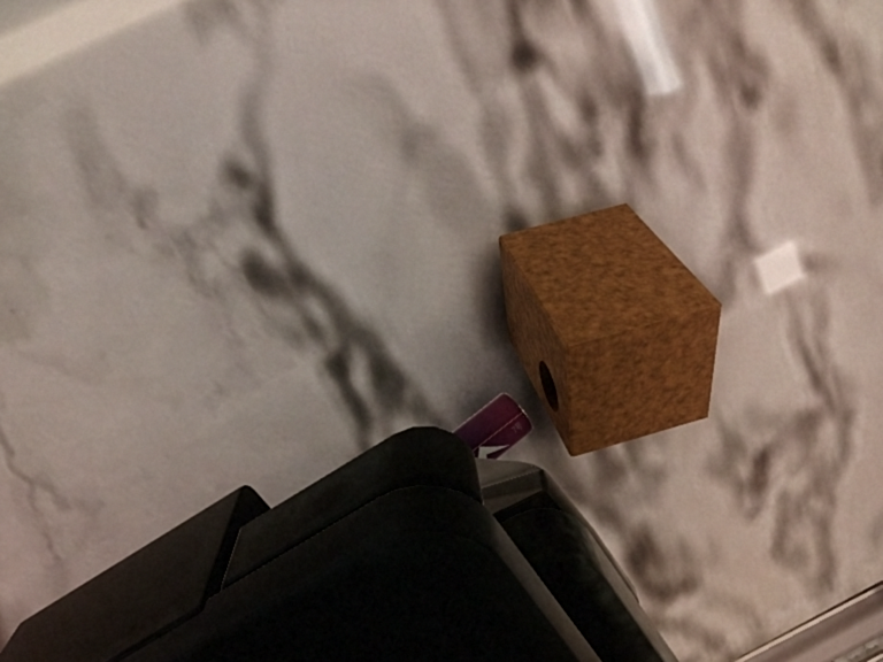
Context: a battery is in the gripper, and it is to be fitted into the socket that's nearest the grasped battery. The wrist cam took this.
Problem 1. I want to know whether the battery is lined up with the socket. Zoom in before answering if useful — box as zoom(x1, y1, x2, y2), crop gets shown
zoom(430, 330, 580, 480)
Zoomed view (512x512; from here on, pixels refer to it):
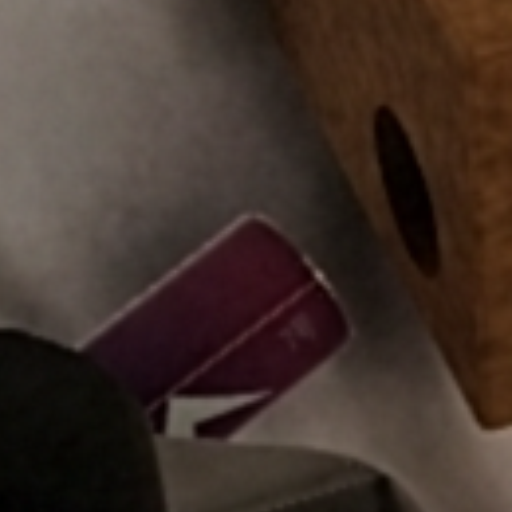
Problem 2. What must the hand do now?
Tilt the battery's rear end 22 deg up in the image, pivoting on its leading end. Move the battery 3 mm up in the image and 8 mm towards the camera. Then guide it straight in.
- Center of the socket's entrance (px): (406, 192)
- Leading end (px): (307, 270)
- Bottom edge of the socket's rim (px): (432, 281)
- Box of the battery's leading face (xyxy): [255, 205, 361, 335]
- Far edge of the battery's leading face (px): (294, 273)
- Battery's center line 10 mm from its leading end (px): (182, 370)
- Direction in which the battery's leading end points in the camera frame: [0.79, -0.60, 0.14]
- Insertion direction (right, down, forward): [0.96, -0.26, 0.10]
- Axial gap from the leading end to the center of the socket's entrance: 6 mm
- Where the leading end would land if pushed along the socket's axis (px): (392, 247)
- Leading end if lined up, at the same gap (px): (317, 217)
